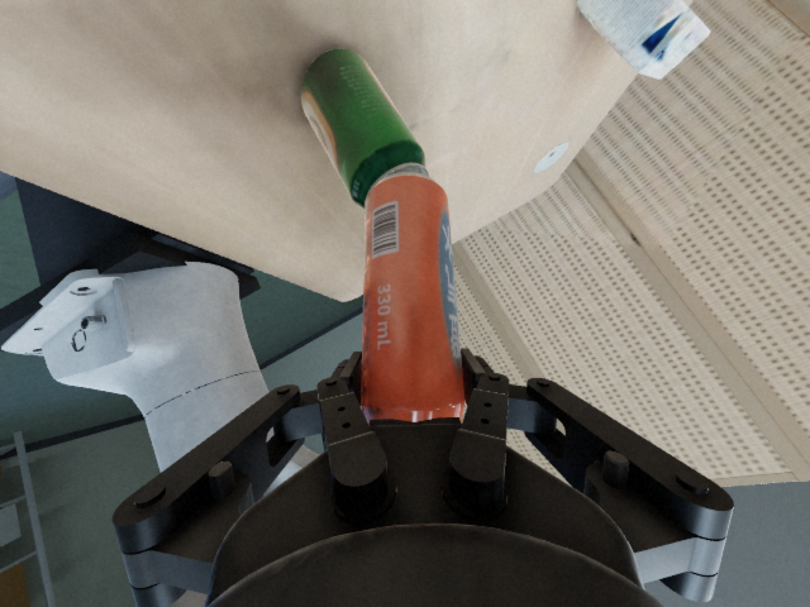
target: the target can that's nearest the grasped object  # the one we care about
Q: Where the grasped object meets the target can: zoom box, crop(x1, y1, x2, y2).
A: crop(220, 40, 670, 490)
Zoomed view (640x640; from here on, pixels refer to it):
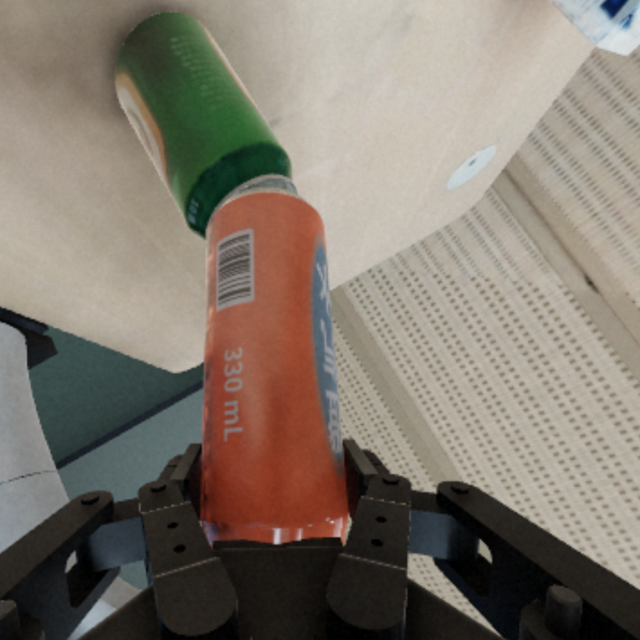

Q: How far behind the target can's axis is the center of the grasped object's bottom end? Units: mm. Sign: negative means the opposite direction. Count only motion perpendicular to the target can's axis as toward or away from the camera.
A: -16

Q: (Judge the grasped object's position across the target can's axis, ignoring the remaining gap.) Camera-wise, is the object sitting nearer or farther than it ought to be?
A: nearer

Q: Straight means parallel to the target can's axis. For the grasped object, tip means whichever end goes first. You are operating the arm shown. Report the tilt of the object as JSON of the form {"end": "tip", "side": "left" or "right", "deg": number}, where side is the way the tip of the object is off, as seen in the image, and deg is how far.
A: {"end": "tip", "side": "right", "deg": 24.0}

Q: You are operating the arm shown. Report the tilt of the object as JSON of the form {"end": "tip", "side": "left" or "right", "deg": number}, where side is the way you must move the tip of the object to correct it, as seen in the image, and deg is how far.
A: {"end": "tip", "side": "left", "deg": 24.0}

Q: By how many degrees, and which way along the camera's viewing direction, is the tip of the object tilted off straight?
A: 12.8° away from the camera

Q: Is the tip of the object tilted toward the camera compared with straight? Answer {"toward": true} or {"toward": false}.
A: {"toward": false}
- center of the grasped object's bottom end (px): (265, 224)
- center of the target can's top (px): (253, 221)
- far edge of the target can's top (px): (267, 242)
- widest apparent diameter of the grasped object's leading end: 100 px
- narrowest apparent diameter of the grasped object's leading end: 69 px
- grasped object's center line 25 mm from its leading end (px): (266, 269)
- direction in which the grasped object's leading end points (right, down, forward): [-0.02, -0.96, 0.27]
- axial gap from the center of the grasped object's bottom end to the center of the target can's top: 15 mm
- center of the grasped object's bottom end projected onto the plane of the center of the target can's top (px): (251, 201)
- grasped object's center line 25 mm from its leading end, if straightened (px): (290, 265)
